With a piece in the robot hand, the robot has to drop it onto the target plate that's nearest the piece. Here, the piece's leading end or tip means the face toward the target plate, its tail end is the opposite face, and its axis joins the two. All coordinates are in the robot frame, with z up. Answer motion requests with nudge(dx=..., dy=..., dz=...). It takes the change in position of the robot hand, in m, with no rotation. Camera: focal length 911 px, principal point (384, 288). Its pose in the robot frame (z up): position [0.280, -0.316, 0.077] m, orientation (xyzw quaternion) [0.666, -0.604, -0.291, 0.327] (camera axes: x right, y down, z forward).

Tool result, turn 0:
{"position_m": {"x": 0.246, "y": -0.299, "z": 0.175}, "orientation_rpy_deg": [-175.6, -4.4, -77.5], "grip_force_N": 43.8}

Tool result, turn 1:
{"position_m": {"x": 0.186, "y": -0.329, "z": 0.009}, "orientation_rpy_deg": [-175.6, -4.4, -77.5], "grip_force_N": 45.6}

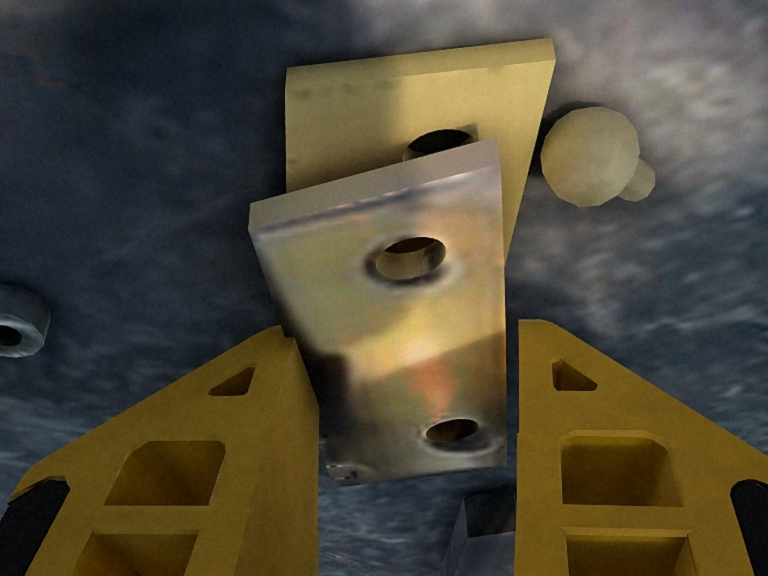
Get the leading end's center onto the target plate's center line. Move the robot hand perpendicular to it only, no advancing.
nudge(dx=0.007, dy=0.001, dz=0.000)

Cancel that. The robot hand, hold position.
nudge(dx=0.000, dy=0.000, dz=0.000)
